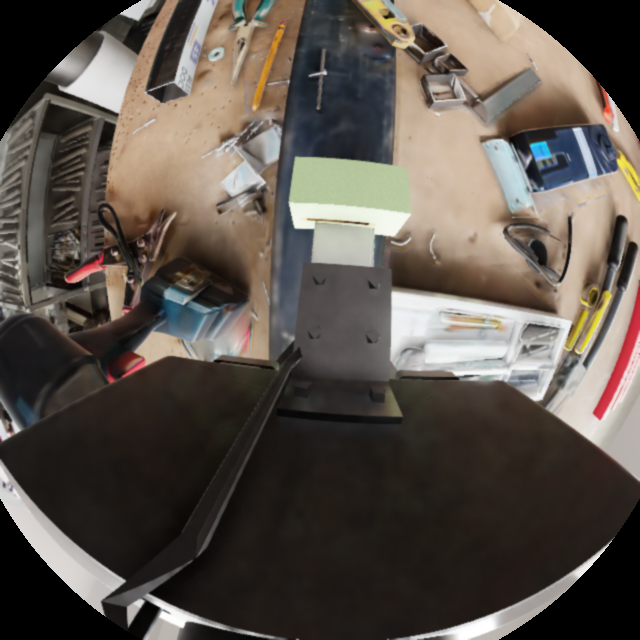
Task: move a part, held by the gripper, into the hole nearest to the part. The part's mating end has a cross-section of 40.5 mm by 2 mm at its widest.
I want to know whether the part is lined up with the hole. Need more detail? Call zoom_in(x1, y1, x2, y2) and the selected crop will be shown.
zoom_in(270, 180, 390, 300)
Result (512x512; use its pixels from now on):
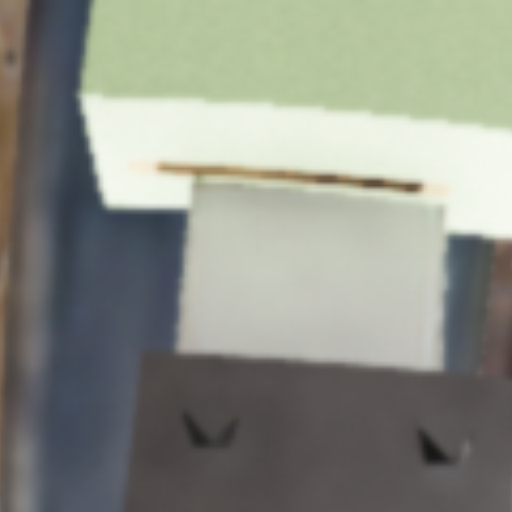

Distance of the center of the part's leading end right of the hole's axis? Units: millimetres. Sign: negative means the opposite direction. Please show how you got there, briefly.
Leading end at [319, 188], hole at [290, 176]
Gap along the axis ≈ 1.1 mm
Pushed straight in, it lands at [319, 182]
Its miss has a component of 29.4 px right
Scale that way ≈ 6.37 px/mm
Offset = 29.4 / 6.37 = 4.6 mm
Final answer: 4.6

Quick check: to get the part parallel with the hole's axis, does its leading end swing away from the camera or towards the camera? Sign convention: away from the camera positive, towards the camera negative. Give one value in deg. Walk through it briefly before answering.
If it were straight, the part would be seen about 65° from end-on
It's seen about 67° from end-on
Its rear end leans 67 - 65 = 2° away from the camera, so its leading end points towards the camera
Final answer: 2

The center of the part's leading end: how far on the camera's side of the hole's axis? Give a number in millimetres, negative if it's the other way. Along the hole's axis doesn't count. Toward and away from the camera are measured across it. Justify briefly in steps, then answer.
Leading end at [319, 188], hole at [290, 176]
Gap along the axis ≈ 1.1 mm
Pushed straight in, it lands at [319, 182]
Its miss has a component of 4.7 px away from the camera
Scale that way ≈ 2.71 px/mm
Offset = 4.7 / 2.71 = 1.7 mm
Final answer: -1.7

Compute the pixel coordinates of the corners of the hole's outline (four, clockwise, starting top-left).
[155, 163], [424, 184], [420, 193], [156, 172]

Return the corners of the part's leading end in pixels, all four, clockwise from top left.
[191, 179], [446, 196], [444, 201], [192, 184]

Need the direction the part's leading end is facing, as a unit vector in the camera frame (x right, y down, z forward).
[0.07, -1.00, 0.02]

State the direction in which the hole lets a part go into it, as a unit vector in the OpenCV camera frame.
[0.07, -1.00, 0.06]

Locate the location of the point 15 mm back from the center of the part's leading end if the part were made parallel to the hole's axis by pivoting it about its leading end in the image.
[315, 275]

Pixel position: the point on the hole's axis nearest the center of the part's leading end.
[289, 182]
